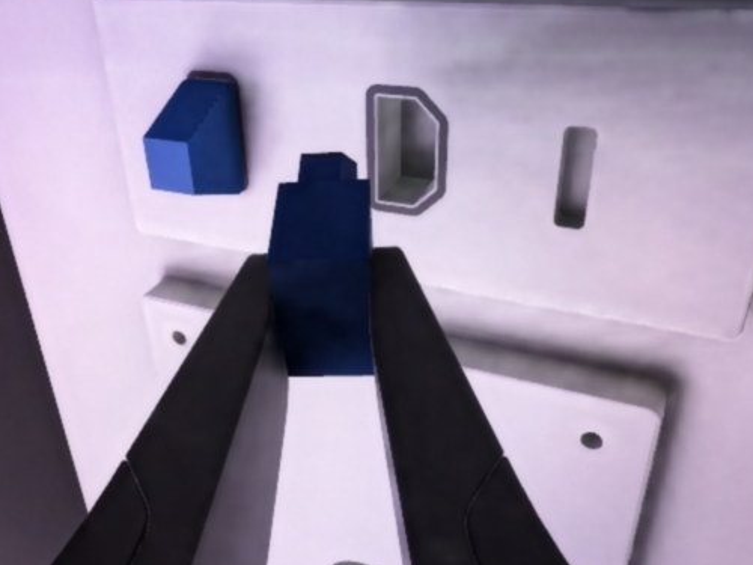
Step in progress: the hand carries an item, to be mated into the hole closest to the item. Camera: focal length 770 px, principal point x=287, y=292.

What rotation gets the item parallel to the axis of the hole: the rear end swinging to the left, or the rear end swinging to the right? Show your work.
Leading end at x=332, y=199
20 mm back along its center line: x=326, y=289
If it were straight, that would be at x=270, y=259
The difference has a component of 52.0 px to the right
At about 7.02 px/mm, that's 52.0 / 7.02 = 7.4 mm
Its rear end leans asin(7.4 / 20) = 22° that way, so its leading end points to the left
Answer: left
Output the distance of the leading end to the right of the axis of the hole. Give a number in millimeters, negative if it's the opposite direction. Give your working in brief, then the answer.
Leading end at x=332, y=199, hole at x=405, y=154
Gap along the axis ≈ 19.9 mm
Pushed straight in, it lands at x=380, y=152
Its miss has a component of 25.8 px to the left
Scale that way ≈ 5.67 px/mm
Offset = 25.8 / 5.67 = 4.6 mm
Answer: -4.6
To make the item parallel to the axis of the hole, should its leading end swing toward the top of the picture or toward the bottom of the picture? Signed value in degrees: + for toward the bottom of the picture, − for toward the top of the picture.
+10
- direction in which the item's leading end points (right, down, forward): [0.08, -0.69, 0.72]
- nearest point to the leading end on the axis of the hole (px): x=360, y=201
